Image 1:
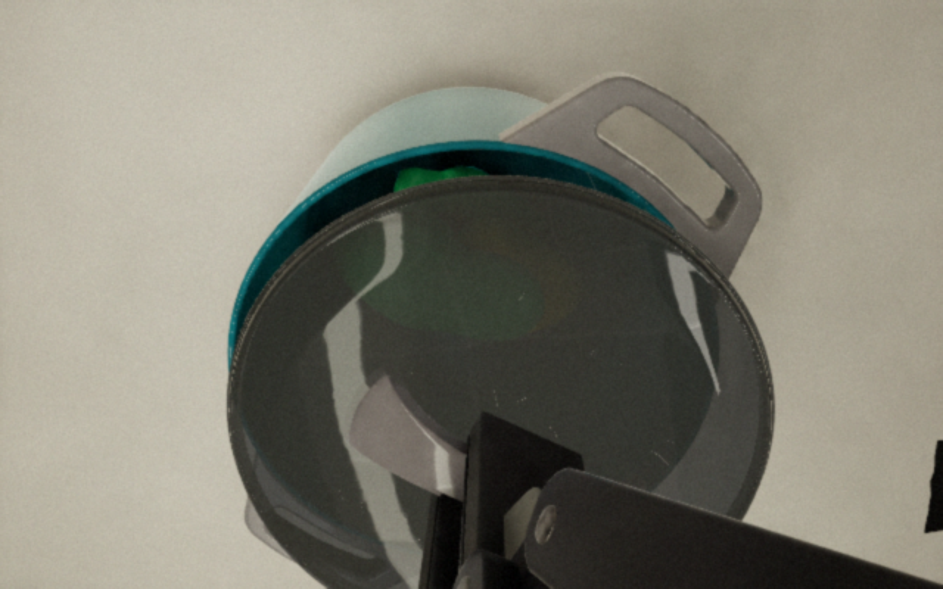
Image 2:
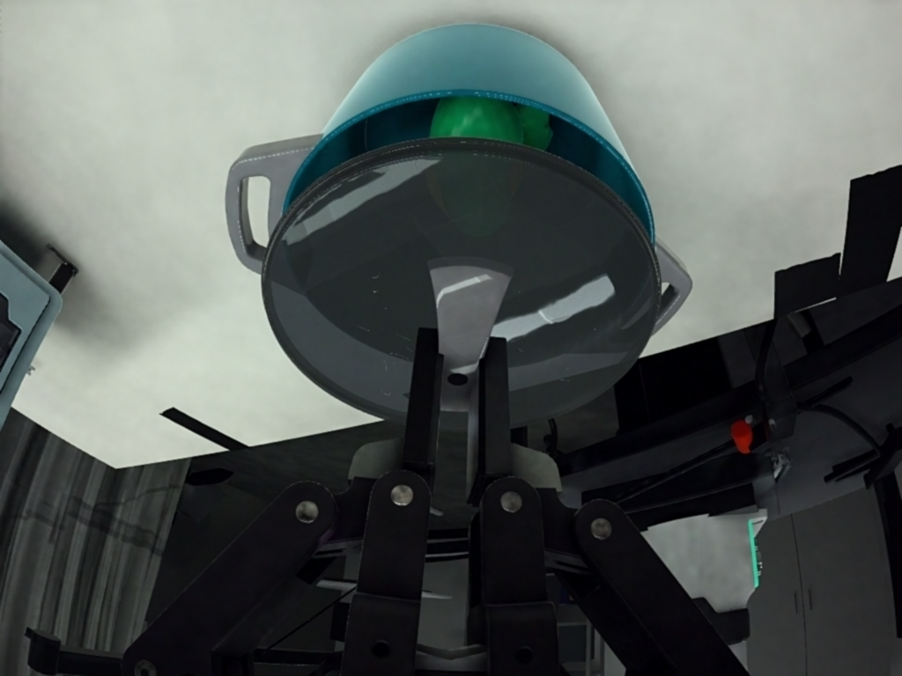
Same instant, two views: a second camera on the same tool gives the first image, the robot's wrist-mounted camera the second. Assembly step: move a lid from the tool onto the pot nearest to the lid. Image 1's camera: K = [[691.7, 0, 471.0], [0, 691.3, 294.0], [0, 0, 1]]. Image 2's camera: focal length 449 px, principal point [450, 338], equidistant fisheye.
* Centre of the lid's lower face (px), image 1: [496, 436]
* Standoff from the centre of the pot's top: 16 mm
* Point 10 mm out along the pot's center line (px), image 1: [476, 410]
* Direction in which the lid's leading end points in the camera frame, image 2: [0.04, -0.76, 0.64]
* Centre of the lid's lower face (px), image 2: [460, 322]

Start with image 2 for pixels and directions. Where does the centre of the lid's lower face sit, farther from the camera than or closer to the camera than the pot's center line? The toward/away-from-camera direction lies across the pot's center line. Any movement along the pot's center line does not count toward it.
Farther

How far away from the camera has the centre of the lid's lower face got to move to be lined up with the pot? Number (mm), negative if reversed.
-5
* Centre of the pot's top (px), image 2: [465, 270]
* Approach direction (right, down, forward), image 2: [0.07, -0.81, 0.59]
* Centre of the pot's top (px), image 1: [474, 384]
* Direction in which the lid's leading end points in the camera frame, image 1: [0.04, -0.40, 0.92]
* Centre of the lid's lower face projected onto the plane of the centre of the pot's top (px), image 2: [462, 280]
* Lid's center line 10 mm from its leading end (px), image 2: [458, 350]

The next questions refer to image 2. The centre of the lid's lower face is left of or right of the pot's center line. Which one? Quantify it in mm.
1 mm left

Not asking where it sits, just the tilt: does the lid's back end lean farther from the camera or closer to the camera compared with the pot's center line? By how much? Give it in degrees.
4° closer

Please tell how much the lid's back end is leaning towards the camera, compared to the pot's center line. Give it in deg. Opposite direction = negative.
+4

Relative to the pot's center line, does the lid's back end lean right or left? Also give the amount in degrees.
1° right
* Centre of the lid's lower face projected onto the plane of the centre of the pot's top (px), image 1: [492, 392]
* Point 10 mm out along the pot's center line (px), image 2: [463, 295]
